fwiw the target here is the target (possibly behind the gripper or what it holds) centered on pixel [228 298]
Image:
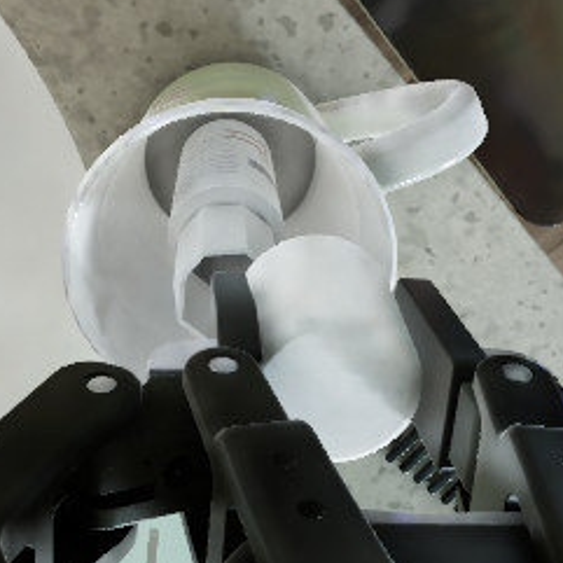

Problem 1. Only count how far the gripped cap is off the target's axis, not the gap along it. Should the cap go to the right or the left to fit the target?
It should go to the left.

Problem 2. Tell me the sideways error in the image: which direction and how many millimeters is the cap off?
Right, 20 mm

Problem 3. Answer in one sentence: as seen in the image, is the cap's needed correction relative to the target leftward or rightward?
Its needed correction is leftward.

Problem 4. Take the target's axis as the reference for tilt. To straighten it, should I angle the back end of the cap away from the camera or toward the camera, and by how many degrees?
Toward the camera, 3 degrees

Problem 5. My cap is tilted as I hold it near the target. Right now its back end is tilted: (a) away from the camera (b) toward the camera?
a

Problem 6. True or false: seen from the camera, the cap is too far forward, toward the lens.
True

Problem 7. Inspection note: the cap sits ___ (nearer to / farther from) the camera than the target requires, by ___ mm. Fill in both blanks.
Nearer to, 8 mm
